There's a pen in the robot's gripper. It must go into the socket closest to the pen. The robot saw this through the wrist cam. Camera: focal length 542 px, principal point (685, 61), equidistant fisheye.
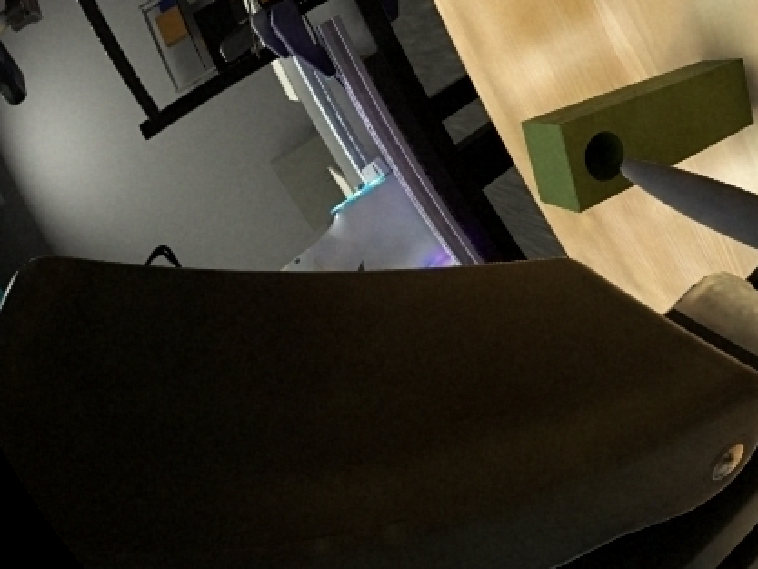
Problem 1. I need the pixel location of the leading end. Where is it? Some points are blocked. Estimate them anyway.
(626, 166)
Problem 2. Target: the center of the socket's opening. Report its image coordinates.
(605, 156)
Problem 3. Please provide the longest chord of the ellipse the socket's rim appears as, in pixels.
50
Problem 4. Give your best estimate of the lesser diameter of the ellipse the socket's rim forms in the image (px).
39
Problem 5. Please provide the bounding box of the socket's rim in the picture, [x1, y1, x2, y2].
[584, 131, 624, 181]
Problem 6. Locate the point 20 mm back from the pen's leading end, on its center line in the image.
(686, 191)
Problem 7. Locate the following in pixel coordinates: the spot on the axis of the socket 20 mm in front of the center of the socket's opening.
(658, 163)
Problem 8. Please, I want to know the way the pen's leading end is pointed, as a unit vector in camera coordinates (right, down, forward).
[-0.72, -0.14, 0.68]
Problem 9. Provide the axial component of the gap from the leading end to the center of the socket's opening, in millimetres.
12.5
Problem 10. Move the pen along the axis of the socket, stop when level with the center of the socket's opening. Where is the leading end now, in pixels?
(594, 161)
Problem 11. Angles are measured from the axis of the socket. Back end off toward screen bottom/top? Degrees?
Toward screen bottom, 11°
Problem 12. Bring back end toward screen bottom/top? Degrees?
Toward screen top, 11°
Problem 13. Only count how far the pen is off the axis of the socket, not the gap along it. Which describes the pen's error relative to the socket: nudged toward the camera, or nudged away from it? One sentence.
It's nudged toward the camera.
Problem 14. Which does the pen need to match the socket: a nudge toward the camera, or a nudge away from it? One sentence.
It needs a nudge away from the camera.
